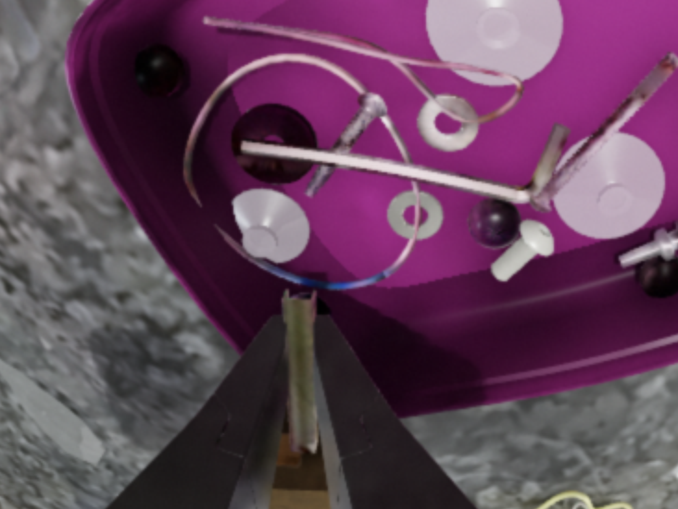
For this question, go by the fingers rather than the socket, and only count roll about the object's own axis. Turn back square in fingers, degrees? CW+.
-10°
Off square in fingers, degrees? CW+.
+10°
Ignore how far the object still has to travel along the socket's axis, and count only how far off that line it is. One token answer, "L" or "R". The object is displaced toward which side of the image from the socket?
R
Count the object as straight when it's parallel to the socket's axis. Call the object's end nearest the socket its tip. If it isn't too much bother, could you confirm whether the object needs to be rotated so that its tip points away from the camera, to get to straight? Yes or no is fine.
Yes
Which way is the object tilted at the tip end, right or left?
Left
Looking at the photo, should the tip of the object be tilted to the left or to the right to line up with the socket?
To the right.
